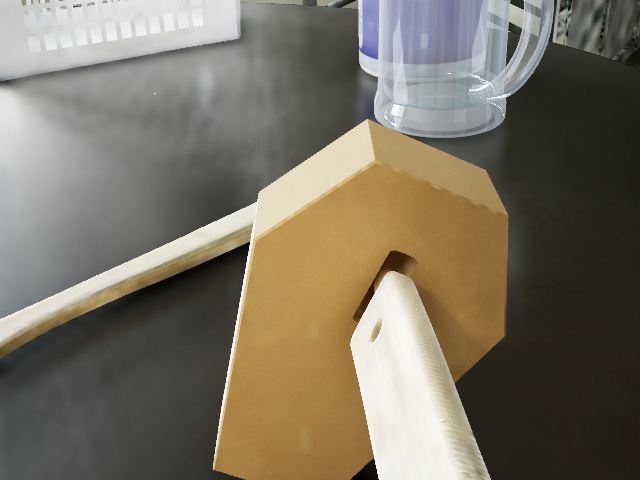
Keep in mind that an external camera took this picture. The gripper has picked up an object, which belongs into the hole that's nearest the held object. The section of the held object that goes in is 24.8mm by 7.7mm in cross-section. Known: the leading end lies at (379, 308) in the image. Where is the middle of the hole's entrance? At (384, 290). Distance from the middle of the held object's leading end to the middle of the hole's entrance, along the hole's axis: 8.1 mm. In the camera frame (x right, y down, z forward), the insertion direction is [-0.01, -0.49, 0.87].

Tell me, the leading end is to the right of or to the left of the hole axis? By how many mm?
2.0 mm left

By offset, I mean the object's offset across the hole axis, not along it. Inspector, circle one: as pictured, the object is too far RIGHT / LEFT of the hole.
Left

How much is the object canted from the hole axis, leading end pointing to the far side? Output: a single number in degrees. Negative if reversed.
11

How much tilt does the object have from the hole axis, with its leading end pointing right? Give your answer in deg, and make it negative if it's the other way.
-3

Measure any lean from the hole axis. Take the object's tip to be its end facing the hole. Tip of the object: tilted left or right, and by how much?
Left by 3°

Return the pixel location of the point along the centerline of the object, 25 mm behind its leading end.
(390, 350)

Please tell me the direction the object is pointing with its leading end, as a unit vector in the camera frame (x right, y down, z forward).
[-0.03, -0.31, 0.95]

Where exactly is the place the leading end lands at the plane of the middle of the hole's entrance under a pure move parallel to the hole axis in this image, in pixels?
(377, 292)
